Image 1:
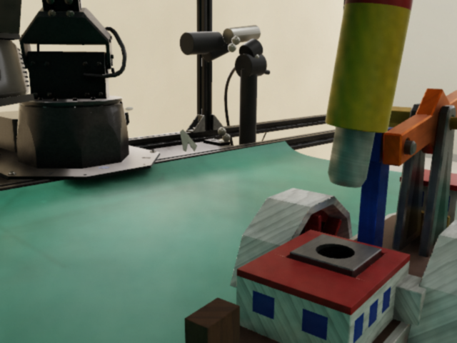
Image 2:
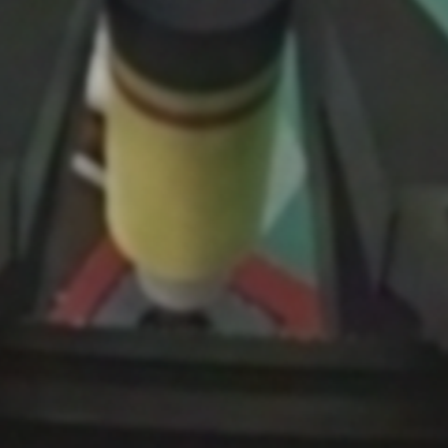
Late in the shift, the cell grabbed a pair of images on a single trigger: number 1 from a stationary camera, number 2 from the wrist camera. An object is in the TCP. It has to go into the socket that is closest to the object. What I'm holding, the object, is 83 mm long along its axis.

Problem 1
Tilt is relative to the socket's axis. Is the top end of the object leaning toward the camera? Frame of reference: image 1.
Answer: No
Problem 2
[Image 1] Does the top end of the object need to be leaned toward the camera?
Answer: Yes
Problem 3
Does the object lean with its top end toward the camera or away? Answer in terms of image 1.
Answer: away
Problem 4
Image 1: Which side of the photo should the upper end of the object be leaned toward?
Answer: The left.
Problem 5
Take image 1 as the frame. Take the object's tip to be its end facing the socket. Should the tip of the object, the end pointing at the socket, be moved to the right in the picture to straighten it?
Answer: Yes
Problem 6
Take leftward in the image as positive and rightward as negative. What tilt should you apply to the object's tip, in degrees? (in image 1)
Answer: -6°
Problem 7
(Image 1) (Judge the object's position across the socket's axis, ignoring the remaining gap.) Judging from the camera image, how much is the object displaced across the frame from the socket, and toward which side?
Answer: 2 mm toward the right
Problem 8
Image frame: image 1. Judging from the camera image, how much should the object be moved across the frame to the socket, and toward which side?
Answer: 2 mm toward the left
